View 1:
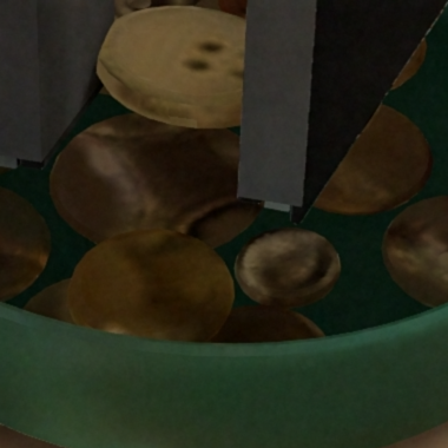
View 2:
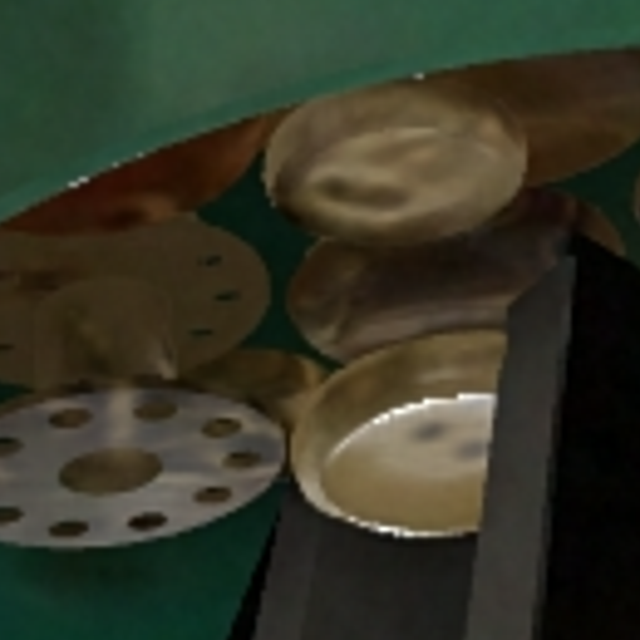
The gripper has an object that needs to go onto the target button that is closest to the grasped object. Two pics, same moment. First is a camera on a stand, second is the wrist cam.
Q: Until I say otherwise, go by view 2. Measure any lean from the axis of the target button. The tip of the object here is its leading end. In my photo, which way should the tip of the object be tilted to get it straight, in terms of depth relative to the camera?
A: Toward the camera

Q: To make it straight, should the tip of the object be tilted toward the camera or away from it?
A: The tip should be tilted 4° toward the camera.

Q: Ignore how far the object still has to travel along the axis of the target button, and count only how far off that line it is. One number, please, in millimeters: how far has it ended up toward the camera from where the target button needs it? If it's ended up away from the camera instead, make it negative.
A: +5.7 mm

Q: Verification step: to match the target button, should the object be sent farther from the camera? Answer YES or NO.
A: YES

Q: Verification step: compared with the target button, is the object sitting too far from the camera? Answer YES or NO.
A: NO

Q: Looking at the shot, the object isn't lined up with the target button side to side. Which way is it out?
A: Left

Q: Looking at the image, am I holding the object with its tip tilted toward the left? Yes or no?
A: No
